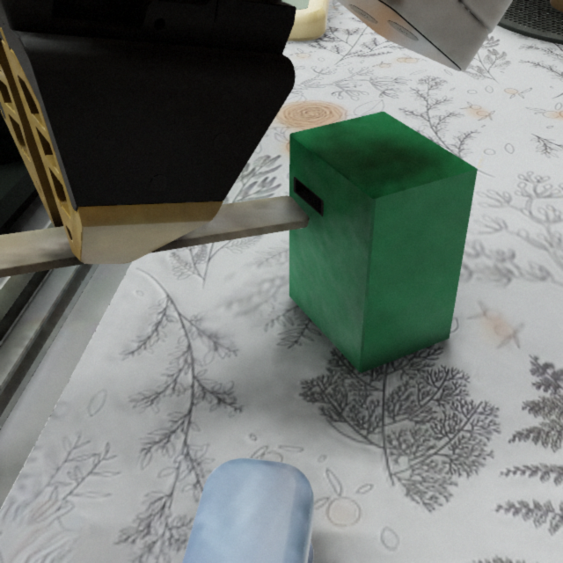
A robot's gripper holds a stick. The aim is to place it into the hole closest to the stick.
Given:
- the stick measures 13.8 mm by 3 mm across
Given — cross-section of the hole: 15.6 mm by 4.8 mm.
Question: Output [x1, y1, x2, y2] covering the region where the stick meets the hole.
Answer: [180, 140, 340, 300]
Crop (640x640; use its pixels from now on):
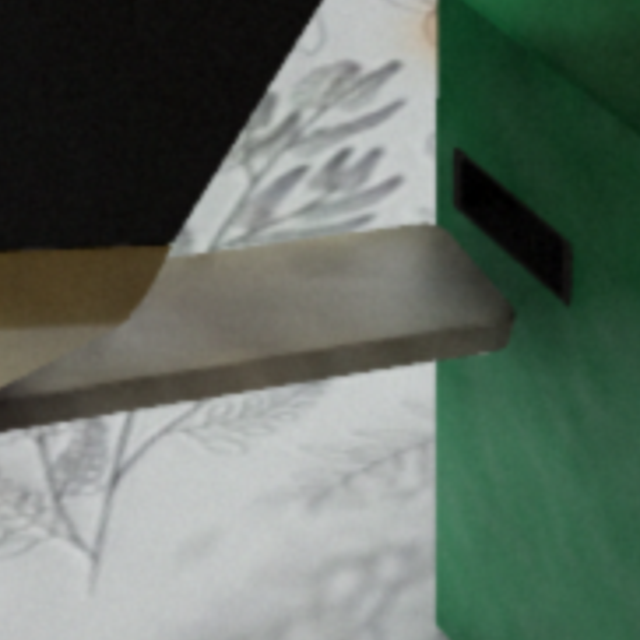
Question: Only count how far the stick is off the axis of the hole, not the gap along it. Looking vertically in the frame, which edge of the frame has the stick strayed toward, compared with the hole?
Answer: The bottom edge
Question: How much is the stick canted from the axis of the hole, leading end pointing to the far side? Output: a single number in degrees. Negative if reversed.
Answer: 6
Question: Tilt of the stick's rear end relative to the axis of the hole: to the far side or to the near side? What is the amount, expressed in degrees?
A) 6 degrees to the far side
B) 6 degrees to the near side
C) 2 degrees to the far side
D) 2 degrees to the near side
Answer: B
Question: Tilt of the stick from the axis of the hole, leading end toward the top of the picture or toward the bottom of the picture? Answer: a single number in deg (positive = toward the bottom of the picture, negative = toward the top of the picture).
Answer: 6
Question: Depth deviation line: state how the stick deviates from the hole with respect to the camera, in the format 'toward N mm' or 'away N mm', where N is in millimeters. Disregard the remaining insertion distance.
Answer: away 2.5 mm
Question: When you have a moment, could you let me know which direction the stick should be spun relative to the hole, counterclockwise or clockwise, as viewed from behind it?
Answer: Counterclockwise
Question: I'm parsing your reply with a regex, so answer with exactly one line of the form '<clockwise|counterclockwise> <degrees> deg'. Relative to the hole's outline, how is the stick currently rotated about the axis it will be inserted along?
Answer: clockwise 9 deg
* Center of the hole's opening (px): (510, 224)
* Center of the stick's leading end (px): (478, 282)
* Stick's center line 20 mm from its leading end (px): (252, 316)
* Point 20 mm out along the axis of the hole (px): (281, 288)
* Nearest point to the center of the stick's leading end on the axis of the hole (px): (479, 233)
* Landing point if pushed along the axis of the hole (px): (509, 273)
